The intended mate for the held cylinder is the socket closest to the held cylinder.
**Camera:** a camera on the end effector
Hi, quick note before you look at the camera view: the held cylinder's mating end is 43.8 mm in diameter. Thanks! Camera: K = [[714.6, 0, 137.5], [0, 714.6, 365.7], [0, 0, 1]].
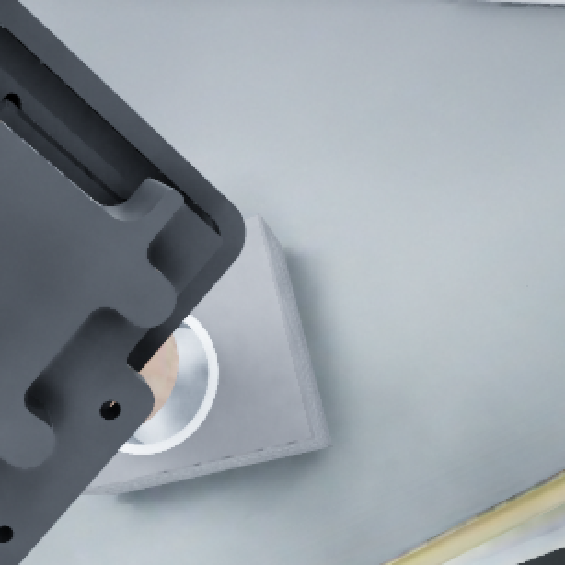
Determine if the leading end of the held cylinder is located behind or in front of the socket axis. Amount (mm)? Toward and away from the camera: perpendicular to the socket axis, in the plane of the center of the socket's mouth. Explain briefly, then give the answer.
Leading end at (114, 365), socket at (143, 376)
Gap along the axis ≈ 17.9 mm
Pushed straight in, it lands at (137, 374)
Its miss has a component of 6.8 px away from the viewer
Scale that way ≈ 2.65 px/mm
Offset = 6.8 / 2.65 = 2.6 mm
Answer: 2.6 mm behind
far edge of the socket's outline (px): (88, 354)
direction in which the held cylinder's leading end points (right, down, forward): [0.41, 0.19, 0.89]
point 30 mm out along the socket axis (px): (105, 361)
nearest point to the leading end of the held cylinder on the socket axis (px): (121, 367)
